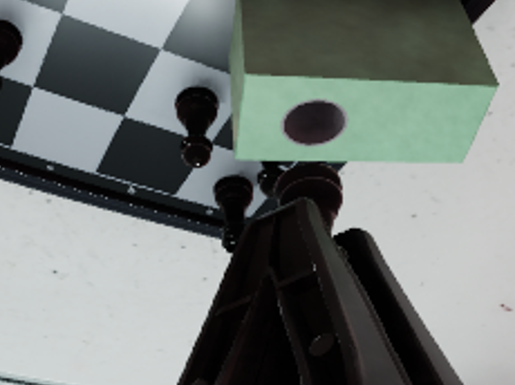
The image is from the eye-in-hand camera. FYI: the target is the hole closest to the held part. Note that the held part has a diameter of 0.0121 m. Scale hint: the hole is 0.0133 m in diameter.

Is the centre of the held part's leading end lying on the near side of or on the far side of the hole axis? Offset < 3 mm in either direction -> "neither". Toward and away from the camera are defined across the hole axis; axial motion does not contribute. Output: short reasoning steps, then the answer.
Leading end at (307,184), hole at (314,123)
Gap along the axis ≈ 24.0 mm
Pushed straight in, it lands at (294,93)
Its miss has a component of 32.5 px to the near side
Scale that way ≈ 3.39 px/mm
Offset = 32.5 / 3.39 = 9.6 mm
Answer: Near side

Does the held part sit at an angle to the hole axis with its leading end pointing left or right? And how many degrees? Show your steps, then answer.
Leading end at (307,184)
10 mm back along its center line: (315,228)
If it were straight, that would be at (314,229)
The difference has a component of 1.4 px right
At about 5.83 px/mm, that's 1.4 / 5.83 = 0.2 mm
Its rear end leans asin(0.2 / 10) = 1° that way, so its leading end points left
Answer: 1° left

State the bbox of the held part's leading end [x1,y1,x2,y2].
[274, 161, 340, 205]

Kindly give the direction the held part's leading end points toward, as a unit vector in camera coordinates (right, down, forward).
[-0.19, -0.69, 0.70]
